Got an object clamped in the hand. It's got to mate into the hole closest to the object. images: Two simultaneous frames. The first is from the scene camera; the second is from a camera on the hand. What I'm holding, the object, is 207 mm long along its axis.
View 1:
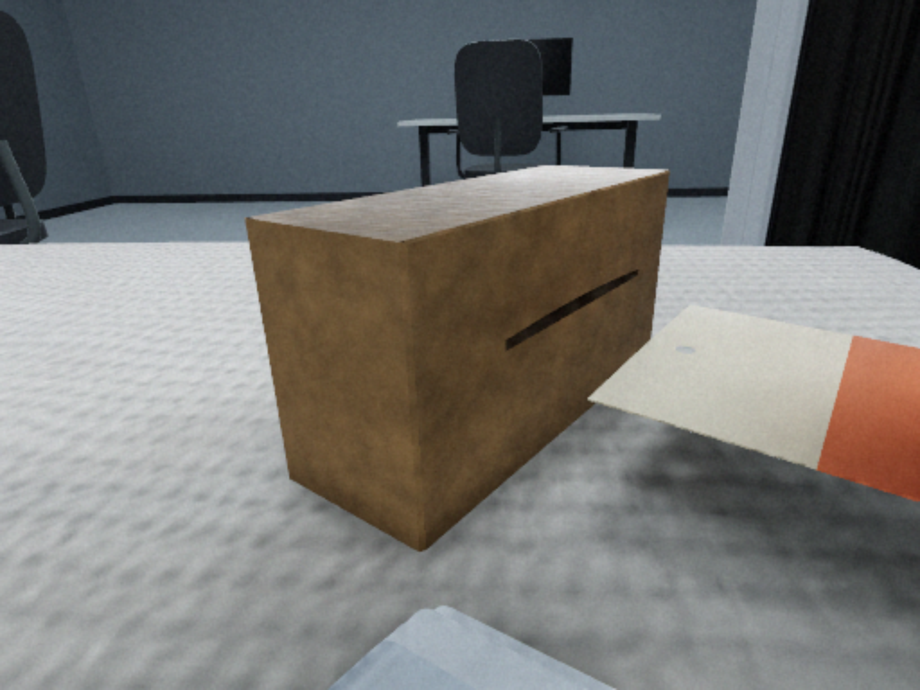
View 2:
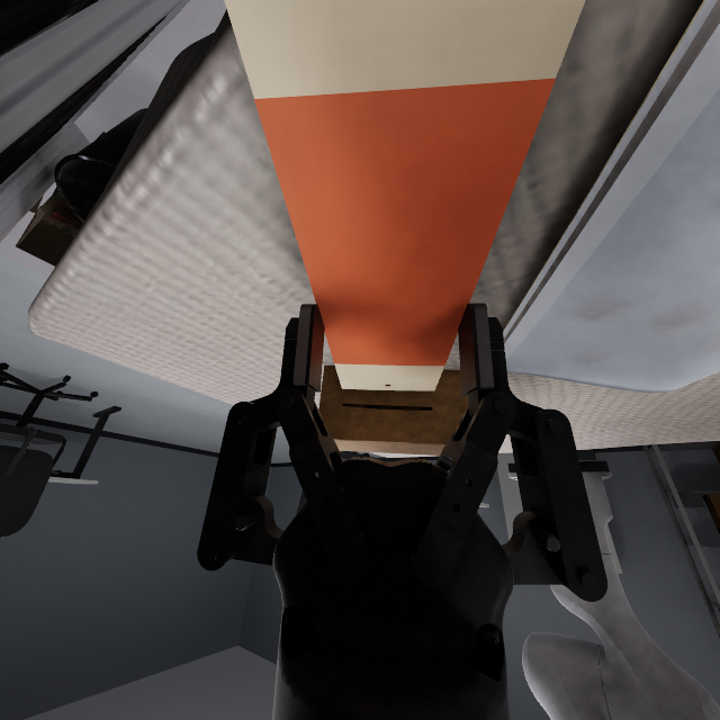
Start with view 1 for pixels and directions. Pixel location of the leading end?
[648, 342]
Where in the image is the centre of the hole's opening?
[583, 300]
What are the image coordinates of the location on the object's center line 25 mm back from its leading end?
[762, 370]
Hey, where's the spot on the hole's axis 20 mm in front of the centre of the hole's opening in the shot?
[662, 315]
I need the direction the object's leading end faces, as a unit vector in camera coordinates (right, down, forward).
[-0.80, -0.24, 0.55]
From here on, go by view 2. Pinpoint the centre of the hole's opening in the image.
[386, 407]
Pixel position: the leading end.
[387, 389]
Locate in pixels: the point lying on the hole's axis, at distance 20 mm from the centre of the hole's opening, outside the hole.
[388, 398]
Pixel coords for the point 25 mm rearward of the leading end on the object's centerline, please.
[388, 374]
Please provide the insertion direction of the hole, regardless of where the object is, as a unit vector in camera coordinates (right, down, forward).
[0.04, 0.47, 0.88]
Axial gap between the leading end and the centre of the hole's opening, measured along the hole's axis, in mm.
17.3 mm
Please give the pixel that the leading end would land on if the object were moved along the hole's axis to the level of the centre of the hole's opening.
[386, 398]
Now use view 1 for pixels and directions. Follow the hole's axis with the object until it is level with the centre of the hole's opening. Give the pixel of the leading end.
[582, 328]
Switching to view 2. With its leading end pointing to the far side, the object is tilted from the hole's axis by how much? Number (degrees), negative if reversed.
-2
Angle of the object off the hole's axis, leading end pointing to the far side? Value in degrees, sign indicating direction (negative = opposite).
-2
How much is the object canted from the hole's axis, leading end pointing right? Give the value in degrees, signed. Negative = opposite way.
2
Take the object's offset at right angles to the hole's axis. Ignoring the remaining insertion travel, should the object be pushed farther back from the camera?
No.
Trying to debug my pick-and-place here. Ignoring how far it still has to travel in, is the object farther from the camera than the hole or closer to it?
Farther
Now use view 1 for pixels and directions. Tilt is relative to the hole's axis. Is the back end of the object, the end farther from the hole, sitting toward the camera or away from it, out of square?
Away from it
